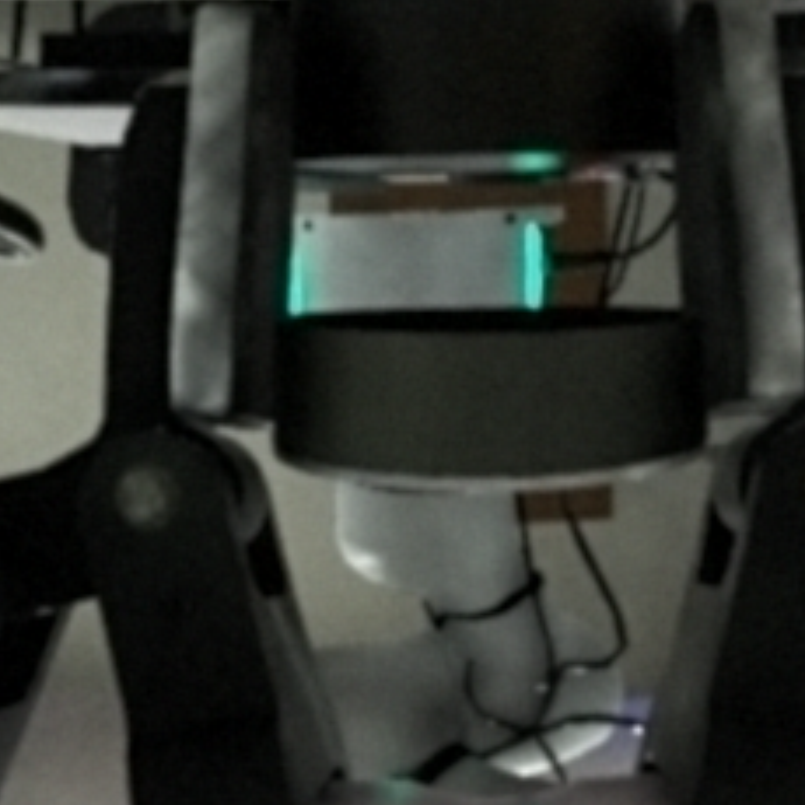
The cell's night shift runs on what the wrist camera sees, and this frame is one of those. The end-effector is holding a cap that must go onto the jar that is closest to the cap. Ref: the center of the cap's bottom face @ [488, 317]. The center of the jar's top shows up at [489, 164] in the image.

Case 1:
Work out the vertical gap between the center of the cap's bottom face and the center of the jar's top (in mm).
14.8 mm

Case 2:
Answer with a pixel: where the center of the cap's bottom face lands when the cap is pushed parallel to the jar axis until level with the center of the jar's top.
[485, 160]

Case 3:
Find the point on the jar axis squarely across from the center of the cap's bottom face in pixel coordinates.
[492, 309]

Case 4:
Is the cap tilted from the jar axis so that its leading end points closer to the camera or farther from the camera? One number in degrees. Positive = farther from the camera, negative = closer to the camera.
1

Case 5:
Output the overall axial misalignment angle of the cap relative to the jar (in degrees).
1°
